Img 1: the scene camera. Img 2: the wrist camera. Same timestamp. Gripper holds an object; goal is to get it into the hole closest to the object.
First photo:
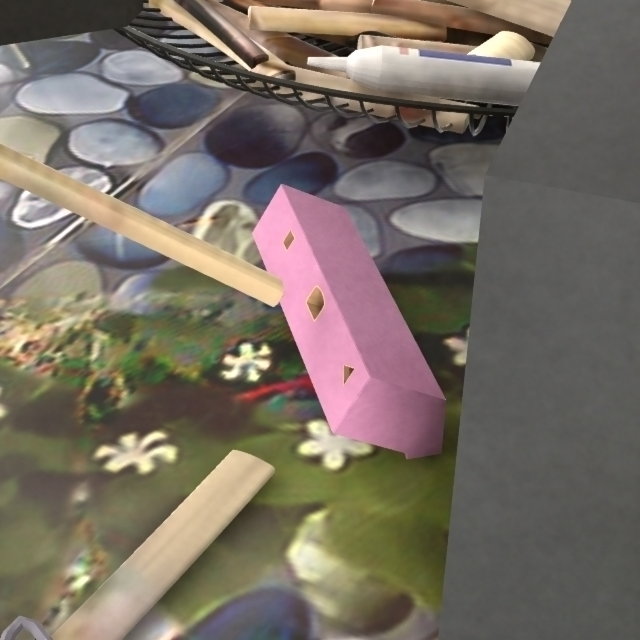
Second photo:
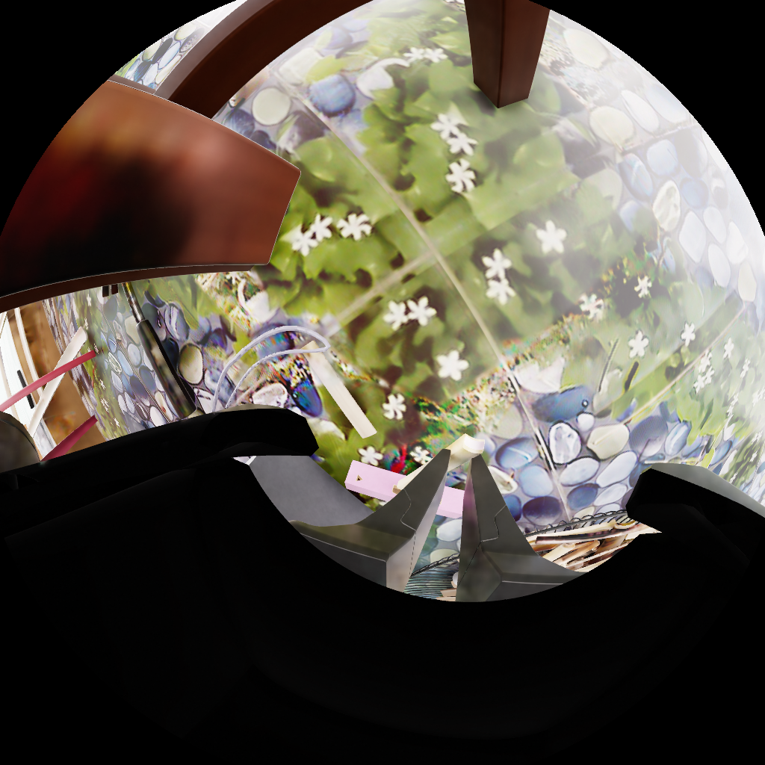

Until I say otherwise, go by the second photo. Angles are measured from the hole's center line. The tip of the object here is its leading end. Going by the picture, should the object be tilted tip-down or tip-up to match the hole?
tip-down

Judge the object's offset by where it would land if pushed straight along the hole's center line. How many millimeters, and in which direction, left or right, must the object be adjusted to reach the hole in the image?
2.0 mm, left

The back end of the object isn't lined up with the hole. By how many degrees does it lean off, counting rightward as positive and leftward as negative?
+4°

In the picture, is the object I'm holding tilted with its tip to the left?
Yes

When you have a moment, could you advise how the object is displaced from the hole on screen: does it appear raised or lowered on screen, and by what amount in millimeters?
Raised, 1.1 mm

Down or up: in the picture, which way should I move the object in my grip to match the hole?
down

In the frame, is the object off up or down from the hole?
up
